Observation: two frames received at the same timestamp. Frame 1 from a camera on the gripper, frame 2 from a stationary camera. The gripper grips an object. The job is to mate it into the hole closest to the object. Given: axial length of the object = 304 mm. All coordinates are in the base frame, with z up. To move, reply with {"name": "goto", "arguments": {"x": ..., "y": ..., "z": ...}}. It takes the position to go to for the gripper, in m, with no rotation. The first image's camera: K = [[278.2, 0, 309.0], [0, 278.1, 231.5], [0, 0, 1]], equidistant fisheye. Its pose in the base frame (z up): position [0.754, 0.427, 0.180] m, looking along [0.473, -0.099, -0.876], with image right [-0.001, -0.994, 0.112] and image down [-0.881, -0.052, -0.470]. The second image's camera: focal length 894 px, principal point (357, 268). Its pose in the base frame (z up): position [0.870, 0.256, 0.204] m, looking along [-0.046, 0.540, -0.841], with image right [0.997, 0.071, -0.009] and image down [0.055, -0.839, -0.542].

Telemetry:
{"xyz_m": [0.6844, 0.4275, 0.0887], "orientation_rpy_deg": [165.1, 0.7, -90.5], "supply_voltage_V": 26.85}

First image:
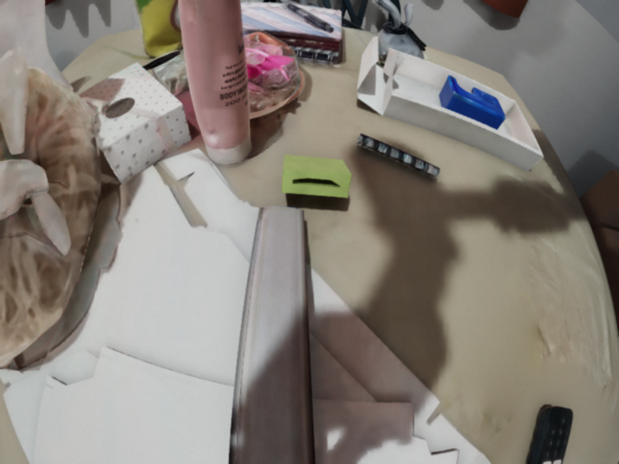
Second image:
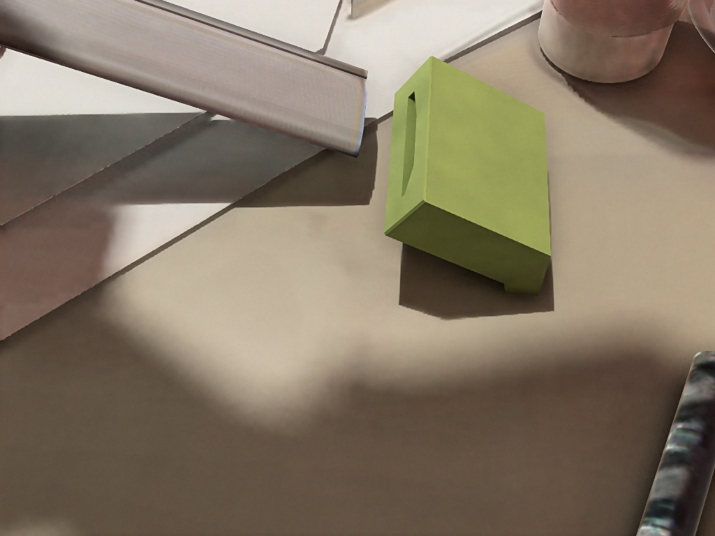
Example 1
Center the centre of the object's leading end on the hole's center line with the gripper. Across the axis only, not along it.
{"name": "goto", "arguments": {"x": 0.6946, "y": 0.4048, "z": 0.1055}}

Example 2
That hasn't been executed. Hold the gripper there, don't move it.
{"name": "goto", "arguments": {"x": 0.6844, "y": 0.4275, "z": 0.0887}}
